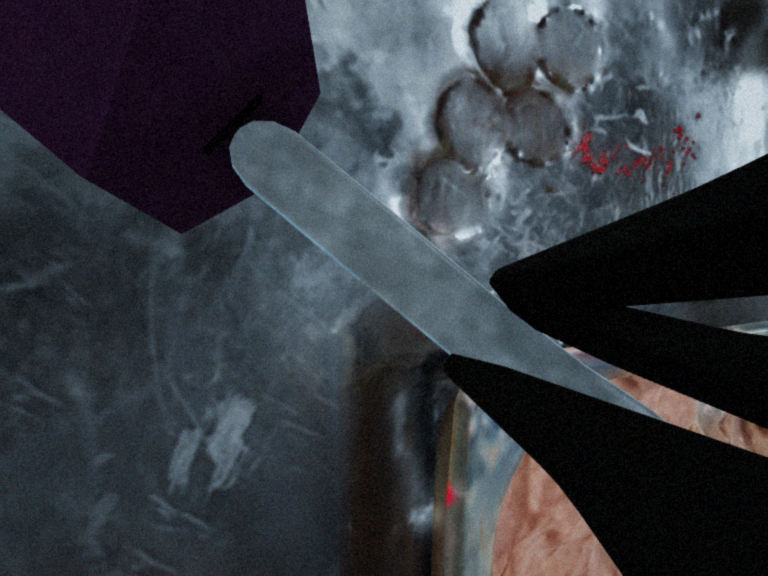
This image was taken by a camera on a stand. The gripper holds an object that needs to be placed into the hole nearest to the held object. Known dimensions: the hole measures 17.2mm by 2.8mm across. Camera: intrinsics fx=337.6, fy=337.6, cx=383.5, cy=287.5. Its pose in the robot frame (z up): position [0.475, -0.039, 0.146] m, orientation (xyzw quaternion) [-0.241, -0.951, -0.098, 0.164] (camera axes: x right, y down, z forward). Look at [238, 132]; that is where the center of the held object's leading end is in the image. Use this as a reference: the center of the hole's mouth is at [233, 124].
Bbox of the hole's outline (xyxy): [200, 91, 264, 157]
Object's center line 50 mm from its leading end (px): [421, 283]
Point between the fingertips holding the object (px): [485, 335]
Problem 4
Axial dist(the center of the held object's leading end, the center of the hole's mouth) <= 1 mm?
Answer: Yes
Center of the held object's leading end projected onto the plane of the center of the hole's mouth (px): [237, 131]
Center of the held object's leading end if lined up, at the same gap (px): [235, 125]
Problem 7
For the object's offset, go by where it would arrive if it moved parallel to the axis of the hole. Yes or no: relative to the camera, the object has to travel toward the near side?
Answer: Yes
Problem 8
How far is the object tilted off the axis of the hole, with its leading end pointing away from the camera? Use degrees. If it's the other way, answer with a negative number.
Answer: 1
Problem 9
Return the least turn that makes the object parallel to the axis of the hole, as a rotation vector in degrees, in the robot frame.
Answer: [0, 0, 1]
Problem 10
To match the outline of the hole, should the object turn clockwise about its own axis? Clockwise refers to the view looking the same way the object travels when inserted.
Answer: Yes
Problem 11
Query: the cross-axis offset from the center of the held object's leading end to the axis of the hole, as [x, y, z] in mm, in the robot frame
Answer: [0.3, -0.8, 2.0]
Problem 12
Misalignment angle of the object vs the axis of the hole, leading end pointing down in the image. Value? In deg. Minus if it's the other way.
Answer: 0
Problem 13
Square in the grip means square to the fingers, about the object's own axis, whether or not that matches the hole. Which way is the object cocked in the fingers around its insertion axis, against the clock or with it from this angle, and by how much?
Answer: Against the clock, 8°
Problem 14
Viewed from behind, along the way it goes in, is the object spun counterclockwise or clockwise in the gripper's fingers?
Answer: counterclockwise
